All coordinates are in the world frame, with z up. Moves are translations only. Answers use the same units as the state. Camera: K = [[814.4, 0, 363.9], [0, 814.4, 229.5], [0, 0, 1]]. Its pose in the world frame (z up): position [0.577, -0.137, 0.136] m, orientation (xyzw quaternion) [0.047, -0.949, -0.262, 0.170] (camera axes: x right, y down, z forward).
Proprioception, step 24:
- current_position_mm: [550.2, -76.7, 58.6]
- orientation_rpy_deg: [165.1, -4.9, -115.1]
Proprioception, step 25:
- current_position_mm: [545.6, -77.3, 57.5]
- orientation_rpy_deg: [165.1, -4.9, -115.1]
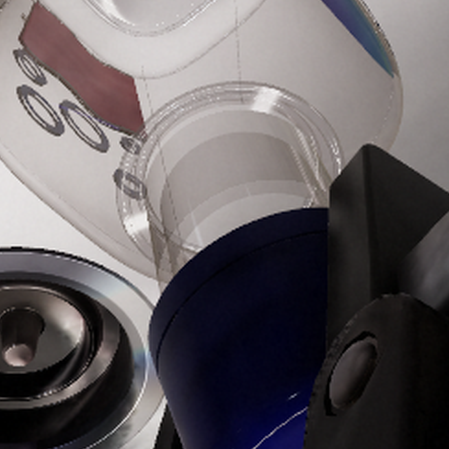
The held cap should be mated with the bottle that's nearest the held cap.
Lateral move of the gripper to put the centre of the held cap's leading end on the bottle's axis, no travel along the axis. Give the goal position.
[546.6, -79.4, 57.5]

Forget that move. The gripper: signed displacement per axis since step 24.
[-4.6, -0.6, -1.1]

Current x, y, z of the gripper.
[545.6, -77.3, 57.5]
